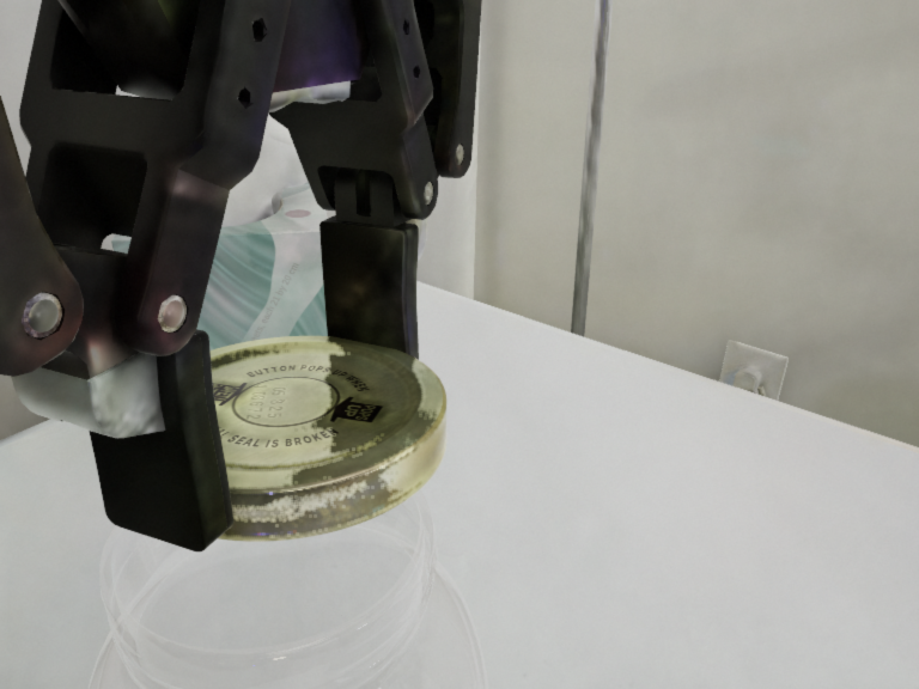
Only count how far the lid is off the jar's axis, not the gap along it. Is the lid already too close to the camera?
No

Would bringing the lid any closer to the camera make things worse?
No

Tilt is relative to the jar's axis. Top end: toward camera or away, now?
away

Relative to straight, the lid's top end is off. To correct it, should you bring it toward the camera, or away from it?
toward

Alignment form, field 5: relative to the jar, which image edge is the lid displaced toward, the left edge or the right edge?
Right edge

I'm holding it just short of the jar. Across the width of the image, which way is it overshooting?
To the right.

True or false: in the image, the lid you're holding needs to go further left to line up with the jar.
True
